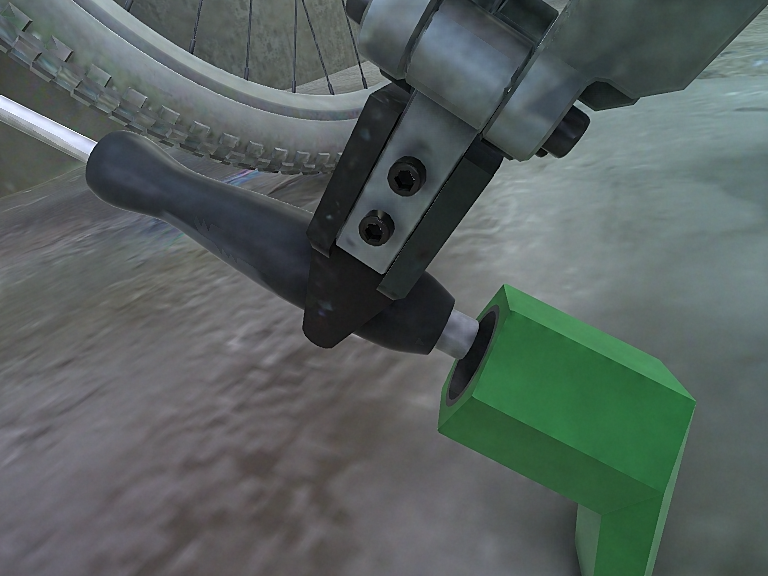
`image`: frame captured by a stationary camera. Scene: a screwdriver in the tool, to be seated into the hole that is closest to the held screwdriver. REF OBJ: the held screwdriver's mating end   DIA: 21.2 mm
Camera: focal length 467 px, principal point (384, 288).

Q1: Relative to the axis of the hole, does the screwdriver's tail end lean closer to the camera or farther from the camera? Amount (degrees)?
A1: 0°

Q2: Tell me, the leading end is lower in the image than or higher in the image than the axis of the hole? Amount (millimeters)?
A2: higher, 2.6 mm

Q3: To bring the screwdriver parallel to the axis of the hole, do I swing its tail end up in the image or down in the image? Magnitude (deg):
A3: 0°

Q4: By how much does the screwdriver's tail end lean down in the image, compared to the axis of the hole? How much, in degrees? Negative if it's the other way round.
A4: 0

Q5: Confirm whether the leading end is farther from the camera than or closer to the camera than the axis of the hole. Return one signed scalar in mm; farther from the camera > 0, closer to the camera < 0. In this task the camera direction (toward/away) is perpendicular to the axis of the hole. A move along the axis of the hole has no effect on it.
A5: 3.0
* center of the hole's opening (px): (471, 354)
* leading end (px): (469, 341)
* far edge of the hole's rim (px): (463, 350)
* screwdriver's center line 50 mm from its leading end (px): (281, 247)
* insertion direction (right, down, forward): [0.89, 0.45, -0.02]
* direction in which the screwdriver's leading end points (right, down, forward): [0.90, 0.44, -0.03]
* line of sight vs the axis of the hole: 78°
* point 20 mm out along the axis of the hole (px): (393, 315)
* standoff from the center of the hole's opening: 1.2 mm
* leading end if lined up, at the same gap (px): (466, 352)
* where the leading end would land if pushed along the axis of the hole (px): (474, 343)
